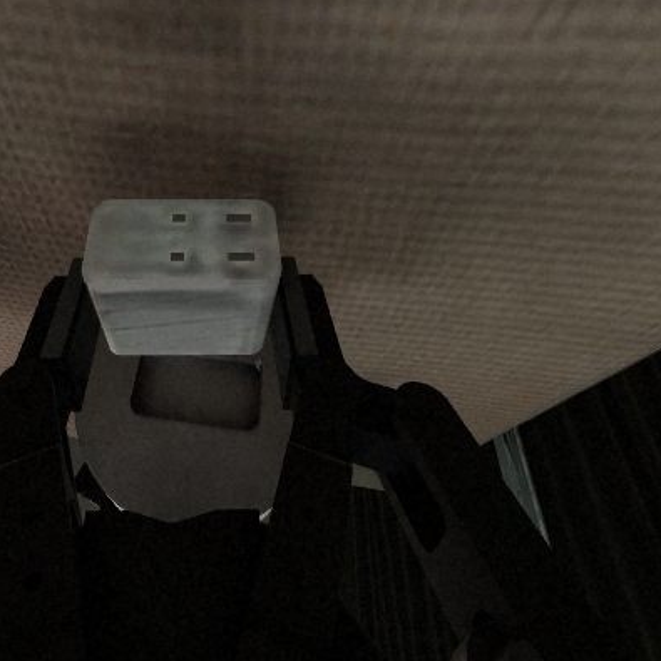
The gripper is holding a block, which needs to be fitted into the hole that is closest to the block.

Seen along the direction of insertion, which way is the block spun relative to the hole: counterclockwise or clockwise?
It's spun counterclockwise.

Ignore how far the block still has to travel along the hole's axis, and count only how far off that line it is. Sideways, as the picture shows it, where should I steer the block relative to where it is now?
Further right

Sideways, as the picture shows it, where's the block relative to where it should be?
Too far left

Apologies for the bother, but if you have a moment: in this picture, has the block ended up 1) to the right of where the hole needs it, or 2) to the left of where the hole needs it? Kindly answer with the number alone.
2
